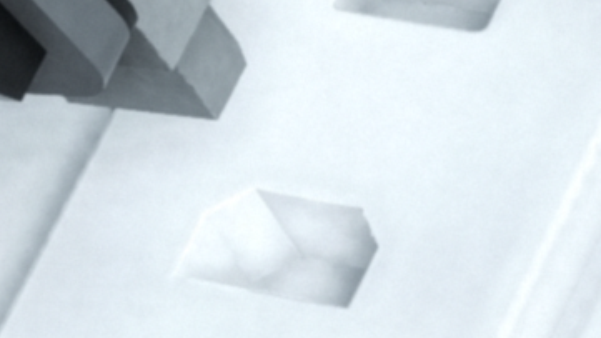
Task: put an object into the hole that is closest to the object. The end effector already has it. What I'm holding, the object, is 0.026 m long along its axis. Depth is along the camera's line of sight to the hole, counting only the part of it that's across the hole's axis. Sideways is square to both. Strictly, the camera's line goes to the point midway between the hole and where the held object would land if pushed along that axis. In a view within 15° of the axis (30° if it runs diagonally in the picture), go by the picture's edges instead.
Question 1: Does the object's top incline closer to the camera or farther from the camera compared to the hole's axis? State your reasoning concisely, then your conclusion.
If it were straight, the object would be seen about 44° from end-on
It's seen about 49° from end-on
Its top leans 49 - 44 = 5° farther from the camera, so its lower end points closer to the camera
Answer: Farther

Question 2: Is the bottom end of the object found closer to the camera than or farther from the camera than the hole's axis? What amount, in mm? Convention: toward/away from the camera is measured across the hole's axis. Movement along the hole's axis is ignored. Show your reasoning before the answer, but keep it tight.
Lower end at (161, 73), hole at (281, 244)
Gap along the axis ≈ 24.7 mm
Pushed straight in, it lands at (272, 234)
Its miss has a component of 13.9 px farther from the camera
Scale that way ≈ 8.33 px/mm
Offset = 13.9 / 8.33 = 1.7 mm
Answer: Farther, 1.7 mm

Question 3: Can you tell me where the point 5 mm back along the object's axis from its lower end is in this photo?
(134, 39)

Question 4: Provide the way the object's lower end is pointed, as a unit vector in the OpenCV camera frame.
[0.45, 0.55, 0.70]

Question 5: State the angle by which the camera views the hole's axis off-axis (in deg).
42°

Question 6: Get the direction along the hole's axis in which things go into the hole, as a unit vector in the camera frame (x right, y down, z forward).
[0.39, 0.54, 0.75]
